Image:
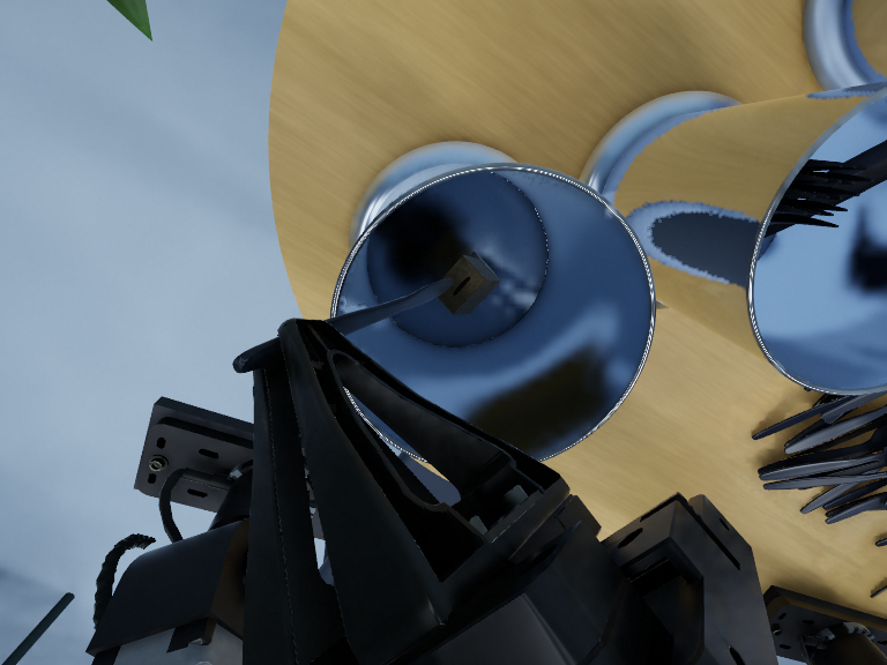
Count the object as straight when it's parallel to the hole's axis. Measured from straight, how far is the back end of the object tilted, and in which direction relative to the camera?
8°, toward the camera
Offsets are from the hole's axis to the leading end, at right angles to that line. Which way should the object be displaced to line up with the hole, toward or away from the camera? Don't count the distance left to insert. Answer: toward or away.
away
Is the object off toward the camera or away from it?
toward
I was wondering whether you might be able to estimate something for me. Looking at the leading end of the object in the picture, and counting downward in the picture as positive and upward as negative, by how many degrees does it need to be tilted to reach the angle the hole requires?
+8°
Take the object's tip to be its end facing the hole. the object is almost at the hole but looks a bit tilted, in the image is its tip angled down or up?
its tip is angled up.
